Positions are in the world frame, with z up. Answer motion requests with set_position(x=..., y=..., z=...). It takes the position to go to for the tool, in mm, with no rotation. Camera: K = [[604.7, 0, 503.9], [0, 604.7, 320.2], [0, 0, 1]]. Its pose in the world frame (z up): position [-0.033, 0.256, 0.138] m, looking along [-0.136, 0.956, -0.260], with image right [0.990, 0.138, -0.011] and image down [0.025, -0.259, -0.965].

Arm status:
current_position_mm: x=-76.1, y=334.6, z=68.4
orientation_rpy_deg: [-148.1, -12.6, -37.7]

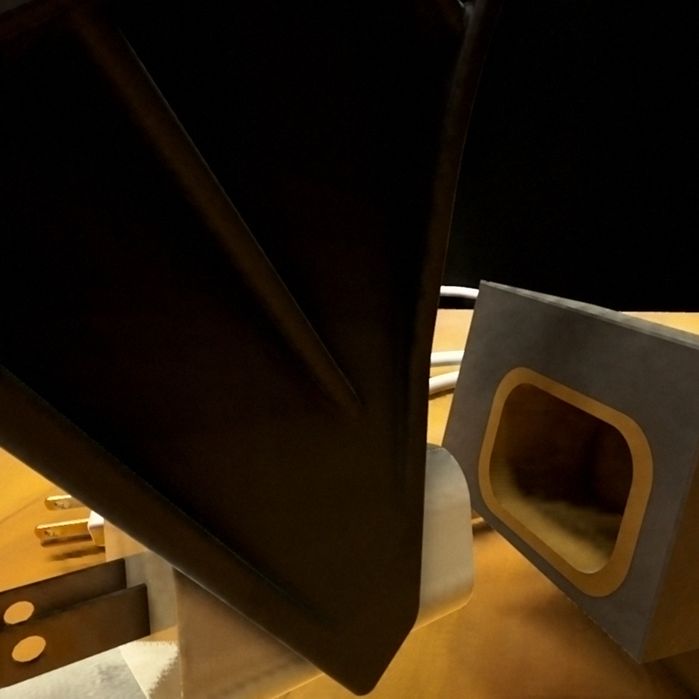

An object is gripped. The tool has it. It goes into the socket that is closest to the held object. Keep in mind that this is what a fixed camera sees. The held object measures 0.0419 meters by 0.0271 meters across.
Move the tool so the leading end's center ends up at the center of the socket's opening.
set_position(x=-50.5, y=364.8, z=61.7)
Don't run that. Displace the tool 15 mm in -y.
set_position(x=-76.1, y=319.6, z=68.4)
